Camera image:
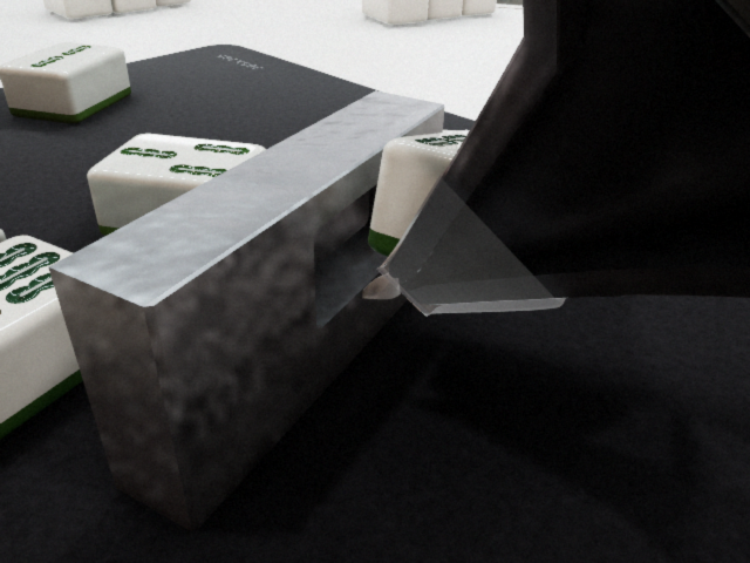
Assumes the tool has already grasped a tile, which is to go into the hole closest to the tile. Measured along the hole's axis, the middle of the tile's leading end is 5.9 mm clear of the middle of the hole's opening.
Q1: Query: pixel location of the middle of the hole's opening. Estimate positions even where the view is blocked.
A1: x=373, y=234
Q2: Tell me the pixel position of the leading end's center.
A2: x=418, y=182
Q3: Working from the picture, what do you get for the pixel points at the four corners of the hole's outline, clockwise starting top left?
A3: x=313, y=232, x=422, y=149, x=417, y=236, x=316, y=332
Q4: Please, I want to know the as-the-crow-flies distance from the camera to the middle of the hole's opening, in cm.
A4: 14.2 cm
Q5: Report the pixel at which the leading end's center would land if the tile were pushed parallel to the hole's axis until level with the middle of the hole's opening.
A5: x=394, y=176
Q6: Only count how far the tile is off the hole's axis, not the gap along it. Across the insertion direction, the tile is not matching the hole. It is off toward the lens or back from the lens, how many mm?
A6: Back from the lens, 2.4 mm.
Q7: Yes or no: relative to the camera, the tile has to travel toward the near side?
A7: Yes
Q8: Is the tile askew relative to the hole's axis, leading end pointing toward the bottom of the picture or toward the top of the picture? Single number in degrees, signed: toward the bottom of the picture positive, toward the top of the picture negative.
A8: -1
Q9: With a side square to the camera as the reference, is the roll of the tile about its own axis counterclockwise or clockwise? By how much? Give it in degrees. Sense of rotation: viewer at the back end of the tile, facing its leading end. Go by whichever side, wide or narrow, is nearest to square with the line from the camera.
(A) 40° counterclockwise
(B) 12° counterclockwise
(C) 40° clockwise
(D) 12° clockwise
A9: B
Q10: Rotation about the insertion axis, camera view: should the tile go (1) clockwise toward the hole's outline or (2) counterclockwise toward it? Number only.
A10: 2
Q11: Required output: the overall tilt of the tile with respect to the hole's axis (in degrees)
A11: 1°
